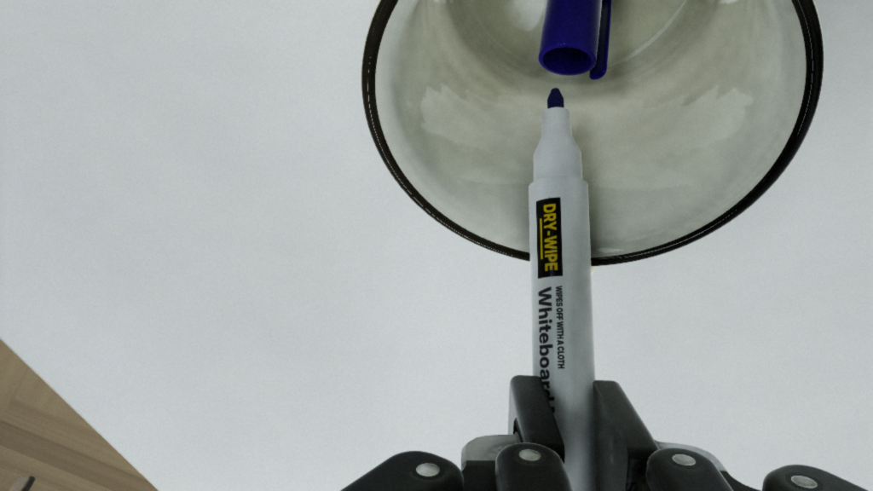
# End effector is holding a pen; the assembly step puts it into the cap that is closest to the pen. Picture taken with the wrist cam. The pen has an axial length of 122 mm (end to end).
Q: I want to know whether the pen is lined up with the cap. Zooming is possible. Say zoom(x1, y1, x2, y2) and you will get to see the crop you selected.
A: zoom(510, 0, 680, 170)
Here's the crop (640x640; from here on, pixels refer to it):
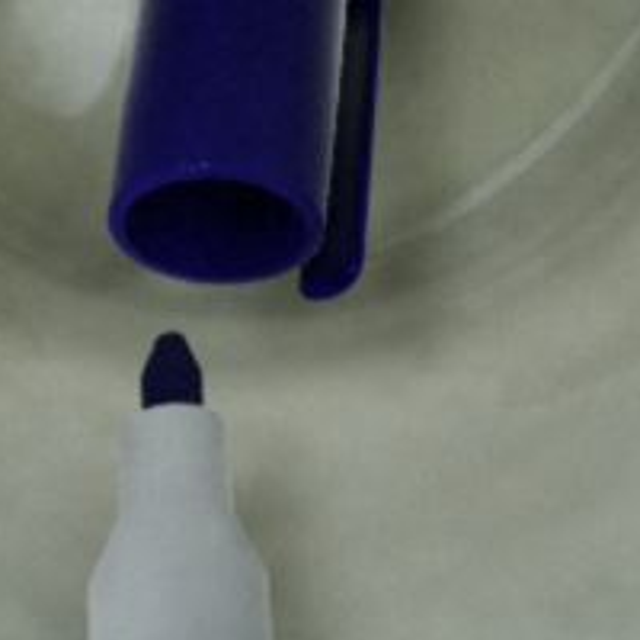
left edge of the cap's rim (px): (122,222)
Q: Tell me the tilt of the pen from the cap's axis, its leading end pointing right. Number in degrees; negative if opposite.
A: -8
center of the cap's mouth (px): (214,229)
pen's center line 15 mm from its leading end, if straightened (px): (147,522)
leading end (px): (170,332)
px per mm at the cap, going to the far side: 7.5
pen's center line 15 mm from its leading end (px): (175,524)
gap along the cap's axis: 8 mm
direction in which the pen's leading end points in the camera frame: [0.02, -0.96, 0.28]
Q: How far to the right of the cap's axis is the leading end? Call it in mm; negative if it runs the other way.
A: -2
